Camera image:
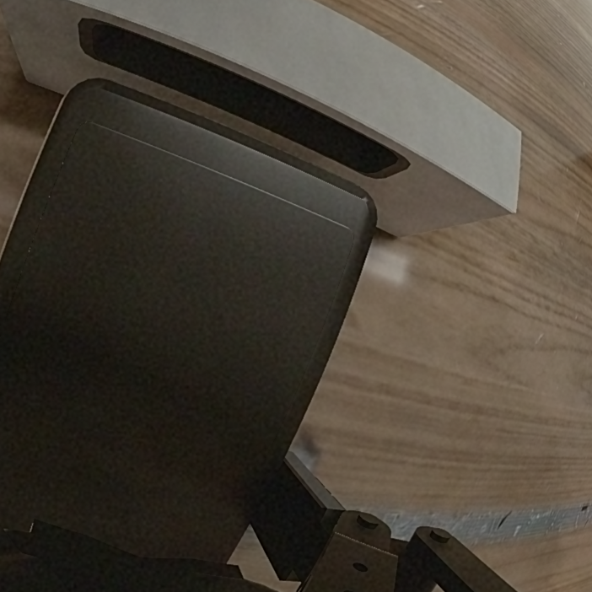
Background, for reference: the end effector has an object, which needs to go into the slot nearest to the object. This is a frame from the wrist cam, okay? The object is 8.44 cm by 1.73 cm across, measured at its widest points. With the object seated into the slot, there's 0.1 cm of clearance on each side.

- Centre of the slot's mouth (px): (247, 101)
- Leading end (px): (236, 135)
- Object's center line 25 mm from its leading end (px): (201, 229)
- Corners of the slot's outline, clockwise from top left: (91, 18), (405, 158), (367, 176), (93, 57)
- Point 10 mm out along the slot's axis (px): (236, 134)
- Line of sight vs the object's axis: 73.5°
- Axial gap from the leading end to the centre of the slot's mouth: 10.1 mm
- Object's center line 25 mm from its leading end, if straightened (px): (202, 228)
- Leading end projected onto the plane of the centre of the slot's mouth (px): (248, 102)
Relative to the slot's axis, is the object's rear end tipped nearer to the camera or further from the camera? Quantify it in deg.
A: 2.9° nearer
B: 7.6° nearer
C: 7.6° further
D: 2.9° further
C
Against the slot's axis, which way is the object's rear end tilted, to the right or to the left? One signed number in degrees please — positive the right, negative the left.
-0.5
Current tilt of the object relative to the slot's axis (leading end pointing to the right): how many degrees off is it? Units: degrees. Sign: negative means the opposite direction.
0.5
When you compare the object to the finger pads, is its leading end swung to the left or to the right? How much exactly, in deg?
0.2° right
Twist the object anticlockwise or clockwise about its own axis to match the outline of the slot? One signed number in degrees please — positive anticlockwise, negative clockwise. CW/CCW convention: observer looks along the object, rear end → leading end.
1.2
